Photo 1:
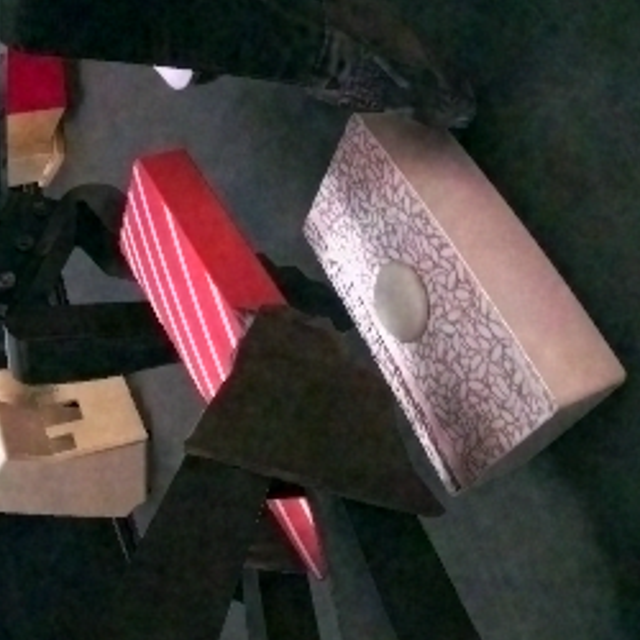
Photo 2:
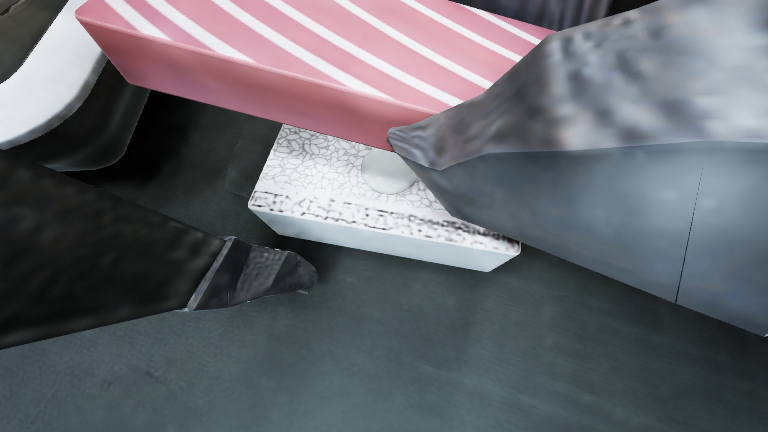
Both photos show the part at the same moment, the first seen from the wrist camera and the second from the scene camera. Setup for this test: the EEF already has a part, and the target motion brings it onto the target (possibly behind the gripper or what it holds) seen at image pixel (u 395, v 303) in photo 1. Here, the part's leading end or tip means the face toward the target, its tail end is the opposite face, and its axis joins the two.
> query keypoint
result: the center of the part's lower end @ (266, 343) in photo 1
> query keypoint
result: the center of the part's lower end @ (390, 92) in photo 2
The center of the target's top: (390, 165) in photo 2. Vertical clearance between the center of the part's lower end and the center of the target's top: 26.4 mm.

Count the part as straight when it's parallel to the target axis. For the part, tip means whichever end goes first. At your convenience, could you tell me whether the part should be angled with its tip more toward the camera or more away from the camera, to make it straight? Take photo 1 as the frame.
Toward
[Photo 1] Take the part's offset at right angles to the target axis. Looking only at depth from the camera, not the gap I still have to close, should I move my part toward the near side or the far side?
Toward the near side.
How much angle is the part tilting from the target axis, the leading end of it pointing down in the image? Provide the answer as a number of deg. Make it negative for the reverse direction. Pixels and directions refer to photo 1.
-6.1
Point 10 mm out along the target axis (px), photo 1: (351, 313)
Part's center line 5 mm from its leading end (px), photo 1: (242, 352)
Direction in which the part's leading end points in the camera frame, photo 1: [0.78, -0.32, 0.53]
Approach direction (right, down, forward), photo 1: [0.86, -0.22, 0.46]
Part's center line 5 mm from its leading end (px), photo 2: (395, 66)
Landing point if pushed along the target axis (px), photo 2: (389, 175)
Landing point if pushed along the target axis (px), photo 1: (390, 314)
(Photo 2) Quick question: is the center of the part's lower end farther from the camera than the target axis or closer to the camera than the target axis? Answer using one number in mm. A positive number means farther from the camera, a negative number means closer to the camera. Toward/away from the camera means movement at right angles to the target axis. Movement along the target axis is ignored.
-3.0
